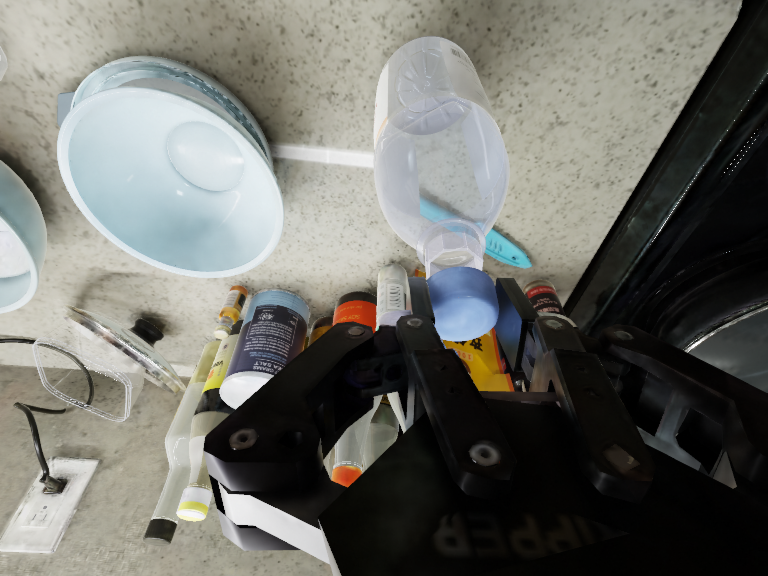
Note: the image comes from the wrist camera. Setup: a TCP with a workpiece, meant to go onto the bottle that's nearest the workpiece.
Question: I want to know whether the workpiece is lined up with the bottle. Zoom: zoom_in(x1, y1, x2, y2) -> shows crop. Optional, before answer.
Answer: zoom_in(410, 250, 520, 360)
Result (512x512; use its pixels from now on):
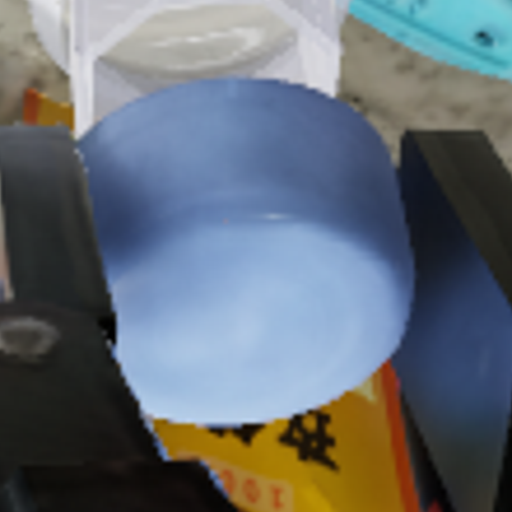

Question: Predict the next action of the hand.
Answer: Move the workpiece 2.0 mm toward the viewer. Then guide it straight on.

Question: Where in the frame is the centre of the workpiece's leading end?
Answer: (218, 201)

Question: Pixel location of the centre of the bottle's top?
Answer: (206, 93)

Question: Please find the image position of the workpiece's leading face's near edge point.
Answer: (199, 77)

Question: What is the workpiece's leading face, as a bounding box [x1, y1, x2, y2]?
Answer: [46, 74, 395, 312]

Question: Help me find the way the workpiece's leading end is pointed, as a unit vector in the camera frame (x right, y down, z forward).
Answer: [0.01, -0.72, 0.70]

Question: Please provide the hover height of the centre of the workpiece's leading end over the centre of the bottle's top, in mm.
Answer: 12.7 mm

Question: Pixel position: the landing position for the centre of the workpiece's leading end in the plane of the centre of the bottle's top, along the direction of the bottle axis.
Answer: (204, 109)
